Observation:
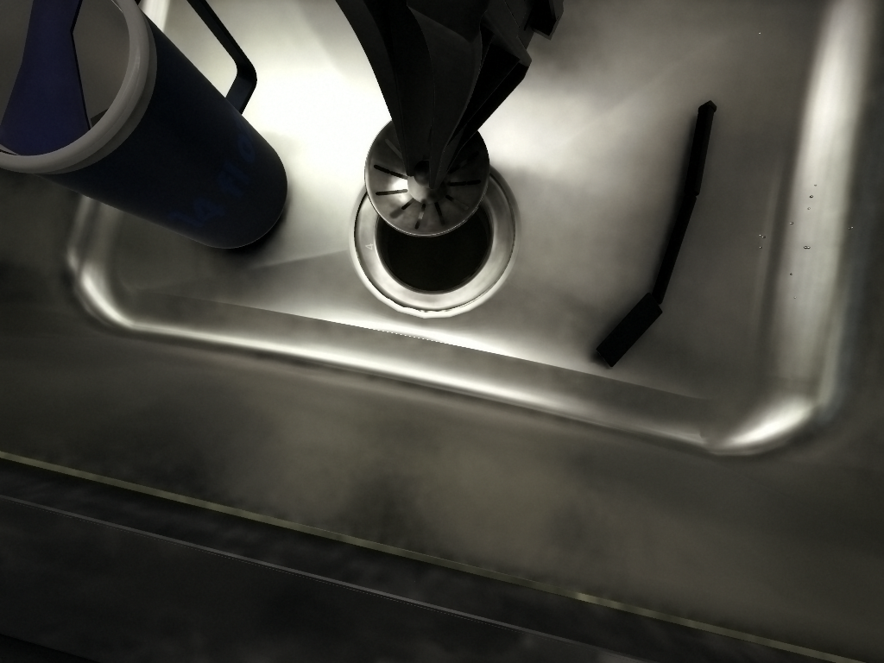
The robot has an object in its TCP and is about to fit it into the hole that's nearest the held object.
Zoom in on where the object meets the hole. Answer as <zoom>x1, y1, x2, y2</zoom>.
<zoom>210, 0, 690, 480</zoom>
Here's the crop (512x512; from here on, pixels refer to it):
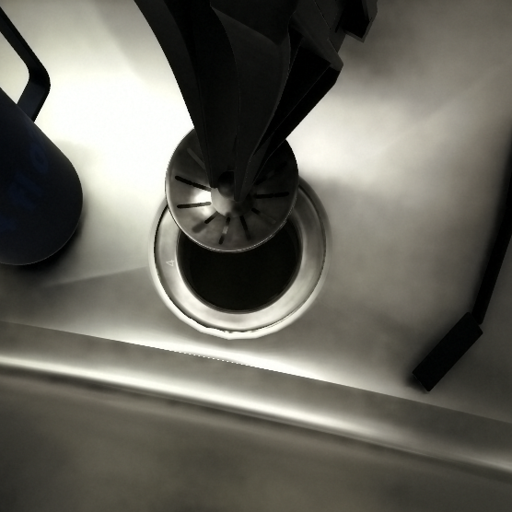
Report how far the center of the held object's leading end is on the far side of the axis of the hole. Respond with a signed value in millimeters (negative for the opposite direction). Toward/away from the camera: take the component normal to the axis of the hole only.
31.8
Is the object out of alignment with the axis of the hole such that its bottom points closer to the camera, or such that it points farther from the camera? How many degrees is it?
farther, 3.3°
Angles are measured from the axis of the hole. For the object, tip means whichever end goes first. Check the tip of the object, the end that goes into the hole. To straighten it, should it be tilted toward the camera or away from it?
Toward the camera
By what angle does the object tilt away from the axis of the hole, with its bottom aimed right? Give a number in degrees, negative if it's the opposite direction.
2.9
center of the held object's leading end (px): [234, 195]
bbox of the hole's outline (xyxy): [151, 159, 328, 334]
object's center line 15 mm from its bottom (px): [230, 184]
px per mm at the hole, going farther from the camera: 1.5
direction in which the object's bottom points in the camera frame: [0.10, -0.04, 0.99]
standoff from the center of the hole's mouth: 5.8 mm
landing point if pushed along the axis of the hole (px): [235, 200]
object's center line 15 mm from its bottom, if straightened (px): [231, 183]
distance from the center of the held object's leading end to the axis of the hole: 32.1 mm
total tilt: 4.4°
